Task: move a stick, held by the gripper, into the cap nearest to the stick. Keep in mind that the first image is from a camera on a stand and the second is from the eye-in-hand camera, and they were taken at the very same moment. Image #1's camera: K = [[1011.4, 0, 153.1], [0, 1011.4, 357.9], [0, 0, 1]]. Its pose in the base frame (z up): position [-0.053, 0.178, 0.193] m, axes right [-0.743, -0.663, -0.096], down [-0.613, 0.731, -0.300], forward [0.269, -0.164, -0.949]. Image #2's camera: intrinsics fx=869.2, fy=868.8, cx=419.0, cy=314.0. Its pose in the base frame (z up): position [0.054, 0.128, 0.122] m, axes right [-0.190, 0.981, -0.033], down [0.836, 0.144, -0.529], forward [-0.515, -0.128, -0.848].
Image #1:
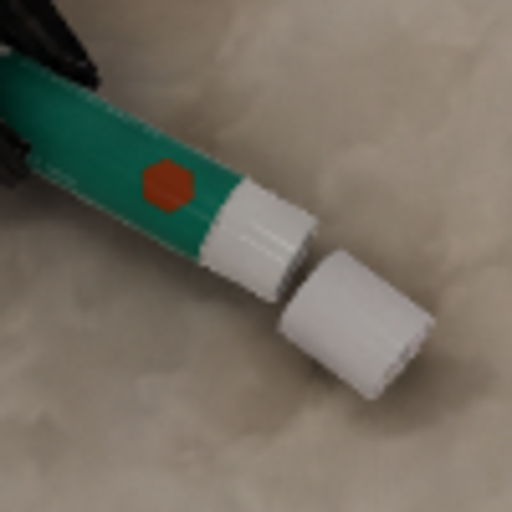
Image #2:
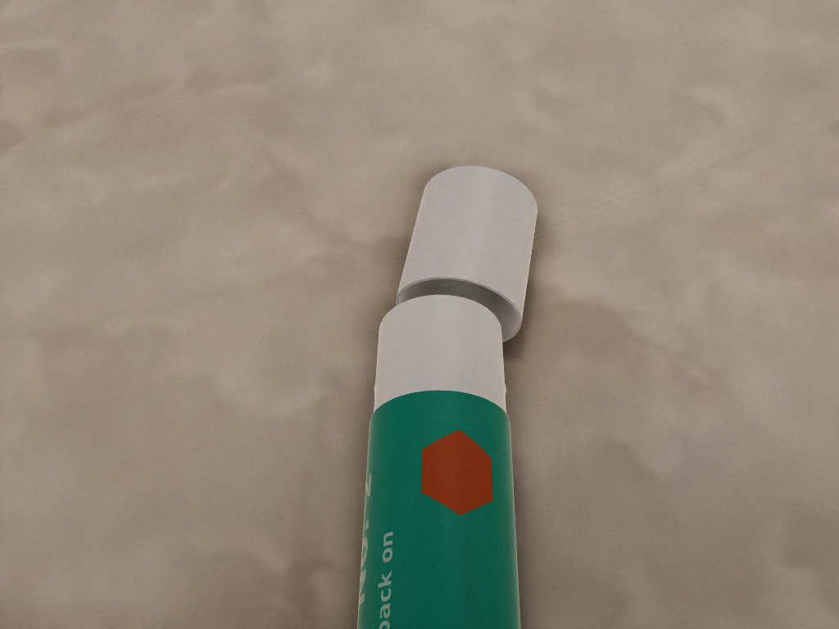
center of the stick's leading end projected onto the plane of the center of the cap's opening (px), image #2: (446, 301)
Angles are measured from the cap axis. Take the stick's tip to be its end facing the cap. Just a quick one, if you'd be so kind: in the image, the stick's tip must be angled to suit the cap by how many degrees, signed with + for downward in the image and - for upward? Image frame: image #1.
+7.9°
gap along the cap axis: 5.2 mm
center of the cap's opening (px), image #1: (311, 290)
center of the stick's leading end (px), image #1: (296, 262)
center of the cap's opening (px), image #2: (457, 314)
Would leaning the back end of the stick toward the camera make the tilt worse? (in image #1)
Yes
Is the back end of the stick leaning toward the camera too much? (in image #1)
Yes
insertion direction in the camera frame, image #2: [0.19, -0.84, 0.51]
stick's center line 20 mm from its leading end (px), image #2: (439, 453)
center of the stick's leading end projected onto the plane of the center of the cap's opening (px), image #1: (317, 278)
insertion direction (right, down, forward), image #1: [0.74, 0.61, -0.27]
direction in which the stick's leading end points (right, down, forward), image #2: [0.02, -0.80, 0.60]
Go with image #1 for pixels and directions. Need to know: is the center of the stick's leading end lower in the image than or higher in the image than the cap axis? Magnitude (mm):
2.7 mm higher
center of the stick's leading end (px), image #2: (440, 330)
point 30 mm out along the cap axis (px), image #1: (193, 201)
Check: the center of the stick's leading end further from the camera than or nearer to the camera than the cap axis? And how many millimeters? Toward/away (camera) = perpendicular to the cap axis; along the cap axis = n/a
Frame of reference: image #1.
2.4 mm nearer
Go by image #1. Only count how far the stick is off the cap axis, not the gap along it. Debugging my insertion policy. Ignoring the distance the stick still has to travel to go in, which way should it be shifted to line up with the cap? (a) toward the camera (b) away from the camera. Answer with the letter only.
b
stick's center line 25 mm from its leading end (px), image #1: (183, 199)
